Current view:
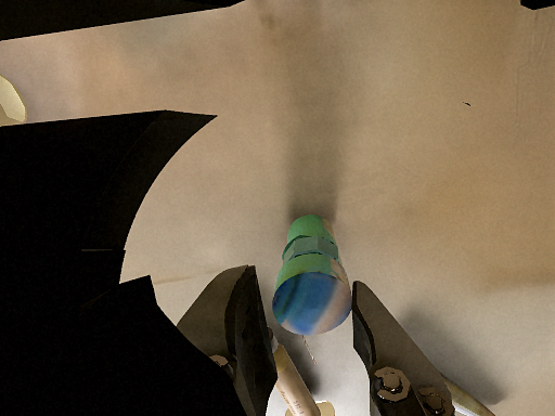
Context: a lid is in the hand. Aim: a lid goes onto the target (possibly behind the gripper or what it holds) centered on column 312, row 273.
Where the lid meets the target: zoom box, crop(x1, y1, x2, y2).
crop(220, 170, 350, 300)
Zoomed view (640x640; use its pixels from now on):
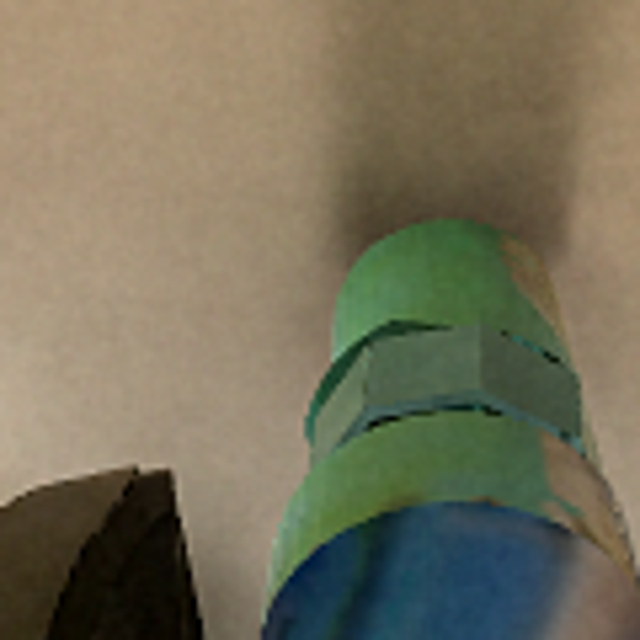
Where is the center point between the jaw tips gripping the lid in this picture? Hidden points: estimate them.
(443, 572)
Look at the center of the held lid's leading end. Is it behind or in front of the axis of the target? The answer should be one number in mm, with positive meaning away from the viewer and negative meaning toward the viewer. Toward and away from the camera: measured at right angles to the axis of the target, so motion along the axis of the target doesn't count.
-4
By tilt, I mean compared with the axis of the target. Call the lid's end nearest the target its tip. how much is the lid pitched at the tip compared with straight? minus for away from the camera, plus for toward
-6°
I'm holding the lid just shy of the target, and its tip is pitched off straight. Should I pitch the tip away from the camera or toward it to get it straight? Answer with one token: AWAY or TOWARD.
TOWARD
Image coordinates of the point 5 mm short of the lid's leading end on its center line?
(446, 605)
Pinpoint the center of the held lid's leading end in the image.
(447, 568)
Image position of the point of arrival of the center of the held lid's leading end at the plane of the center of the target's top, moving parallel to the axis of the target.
(450, 473)
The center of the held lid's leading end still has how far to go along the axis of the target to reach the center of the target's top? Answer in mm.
12 mm
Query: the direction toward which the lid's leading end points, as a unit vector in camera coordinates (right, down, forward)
[0.11, -0.42, 0.90]
